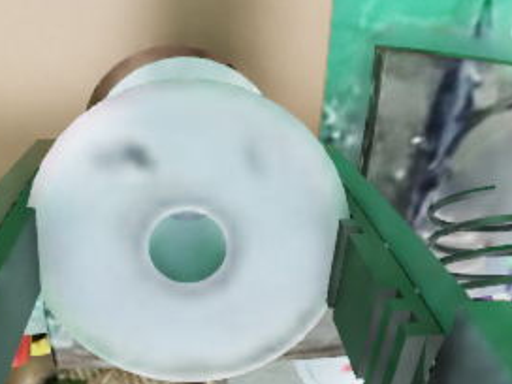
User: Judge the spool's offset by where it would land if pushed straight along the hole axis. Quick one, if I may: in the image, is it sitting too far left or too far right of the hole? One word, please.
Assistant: right
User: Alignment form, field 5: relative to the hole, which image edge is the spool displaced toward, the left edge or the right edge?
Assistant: Right edge
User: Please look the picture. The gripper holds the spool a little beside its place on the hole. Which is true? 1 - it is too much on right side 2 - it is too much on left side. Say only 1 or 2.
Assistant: 1
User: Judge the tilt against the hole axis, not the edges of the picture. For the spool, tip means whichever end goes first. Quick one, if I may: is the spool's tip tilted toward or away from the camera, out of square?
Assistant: Away
